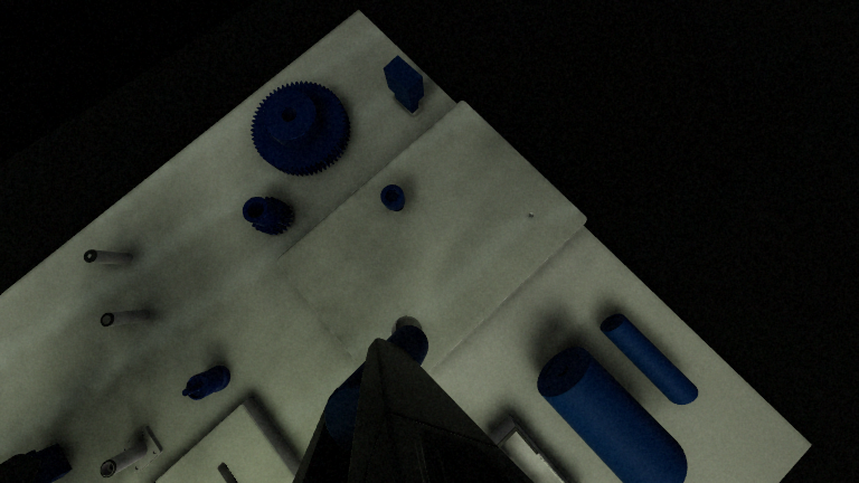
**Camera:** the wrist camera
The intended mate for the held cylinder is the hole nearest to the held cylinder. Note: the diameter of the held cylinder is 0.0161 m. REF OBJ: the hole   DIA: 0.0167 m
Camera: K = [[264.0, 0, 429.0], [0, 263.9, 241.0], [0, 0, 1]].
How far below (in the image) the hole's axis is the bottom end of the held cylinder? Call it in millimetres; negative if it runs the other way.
-1

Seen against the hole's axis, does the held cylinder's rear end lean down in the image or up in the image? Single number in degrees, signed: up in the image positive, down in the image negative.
-7.6

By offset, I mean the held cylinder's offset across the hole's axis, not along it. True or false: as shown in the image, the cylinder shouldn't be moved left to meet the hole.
False

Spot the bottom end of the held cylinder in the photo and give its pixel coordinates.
(410, 343)

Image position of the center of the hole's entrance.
(406, 331)

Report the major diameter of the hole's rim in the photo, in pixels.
32 px

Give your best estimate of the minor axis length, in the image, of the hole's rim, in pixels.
30 px

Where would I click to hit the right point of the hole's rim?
(422, 331)

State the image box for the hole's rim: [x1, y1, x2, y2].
[391, 316, 422, 347]

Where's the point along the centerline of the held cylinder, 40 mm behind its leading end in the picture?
(370, 398)

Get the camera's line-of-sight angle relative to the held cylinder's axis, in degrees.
25.5°

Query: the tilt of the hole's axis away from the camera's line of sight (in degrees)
12.4°

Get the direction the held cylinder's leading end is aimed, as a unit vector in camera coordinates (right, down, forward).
[0.20, 0.01, 0.98]

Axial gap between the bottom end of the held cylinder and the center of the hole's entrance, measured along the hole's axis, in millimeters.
Unclear from nearly end-on: about 32 to 49 mm. A side view would help.

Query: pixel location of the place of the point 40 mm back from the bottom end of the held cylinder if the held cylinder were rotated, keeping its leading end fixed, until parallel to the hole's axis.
(393, 378)

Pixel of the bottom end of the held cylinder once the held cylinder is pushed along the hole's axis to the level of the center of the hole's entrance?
(416, 329)
